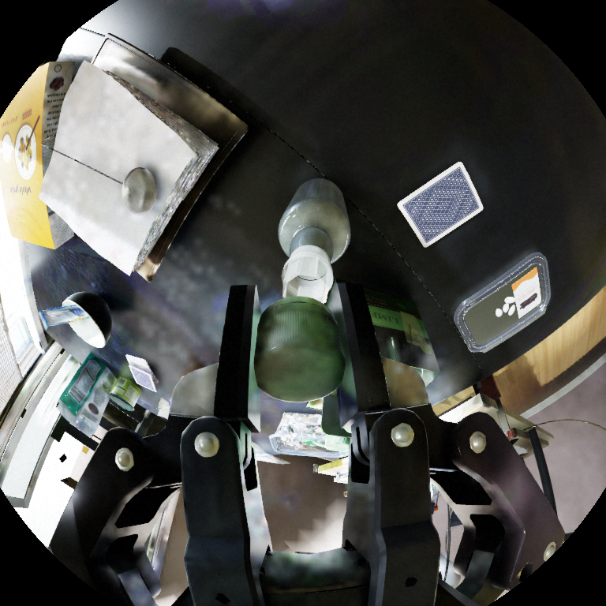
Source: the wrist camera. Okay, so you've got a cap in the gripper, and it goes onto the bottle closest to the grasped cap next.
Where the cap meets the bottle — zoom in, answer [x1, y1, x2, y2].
[170, 210, 410, 450]
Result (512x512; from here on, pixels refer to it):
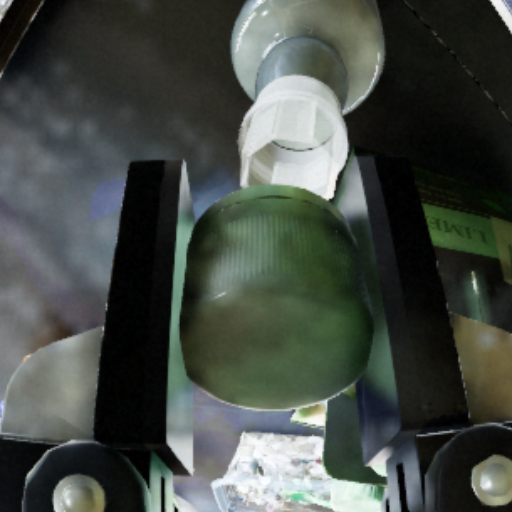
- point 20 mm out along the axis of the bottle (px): (277, 243)
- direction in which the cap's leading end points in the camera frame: [-0.05, -0.55, 0.84]
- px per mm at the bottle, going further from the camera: 4.0
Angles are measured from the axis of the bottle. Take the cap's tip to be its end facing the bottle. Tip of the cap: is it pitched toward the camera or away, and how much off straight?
Away, 5.9°
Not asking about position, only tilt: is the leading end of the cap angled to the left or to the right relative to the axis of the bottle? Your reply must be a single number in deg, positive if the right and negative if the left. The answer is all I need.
-7.6
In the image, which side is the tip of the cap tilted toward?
Left
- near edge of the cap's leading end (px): (281, 183)
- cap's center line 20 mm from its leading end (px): (276, 358)
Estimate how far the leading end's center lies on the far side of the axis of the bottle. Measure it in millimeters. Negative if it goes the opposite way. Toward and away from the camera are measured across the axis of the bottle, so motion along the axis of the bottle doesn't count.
-6
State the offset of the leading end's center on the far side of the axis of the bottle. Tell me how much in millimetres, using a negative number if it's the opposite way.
-6
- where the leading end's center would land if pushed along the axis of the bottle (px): (289, 148)
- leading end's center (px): (271, 254)
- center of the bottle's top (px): (288, 175)
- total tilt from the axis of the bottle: 9.7 deg
